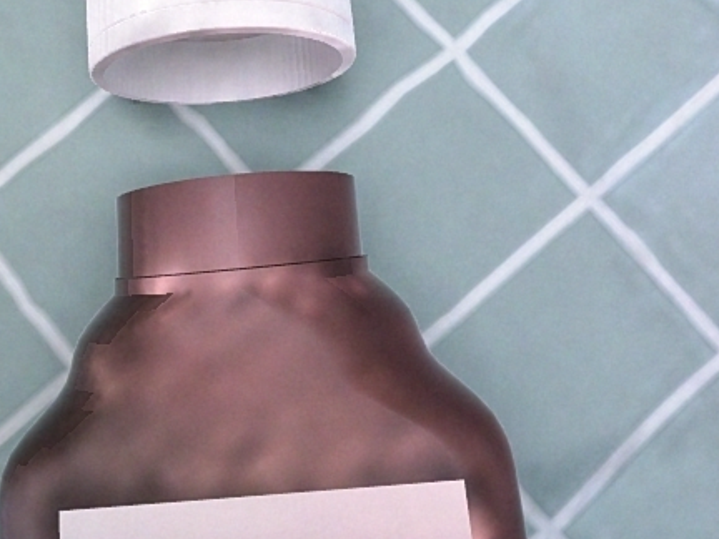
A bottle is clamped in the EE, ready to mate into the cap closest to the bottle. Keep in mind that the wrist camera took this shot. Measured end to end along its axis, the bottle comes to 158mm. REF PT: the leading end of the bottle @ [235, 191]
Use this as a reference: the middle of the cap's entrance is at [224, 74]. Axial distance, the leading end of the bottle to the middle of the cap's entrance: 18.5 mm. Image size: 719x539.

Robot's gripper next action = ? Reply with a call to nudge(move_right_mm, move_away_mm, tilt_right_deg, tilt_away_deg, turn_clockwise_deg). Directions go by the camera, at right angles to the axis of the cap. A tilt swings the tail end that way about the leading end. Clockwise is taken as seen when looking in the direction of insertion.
nudge(-0.3, -0.1, 0, 5, 0)
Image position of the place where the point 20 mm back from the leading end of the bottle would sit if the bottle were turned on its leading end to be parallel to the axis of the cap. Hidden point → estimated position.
[245, 323]
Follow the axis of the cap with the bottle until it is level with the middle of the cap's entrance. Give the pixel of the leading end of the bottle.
[226, 74]
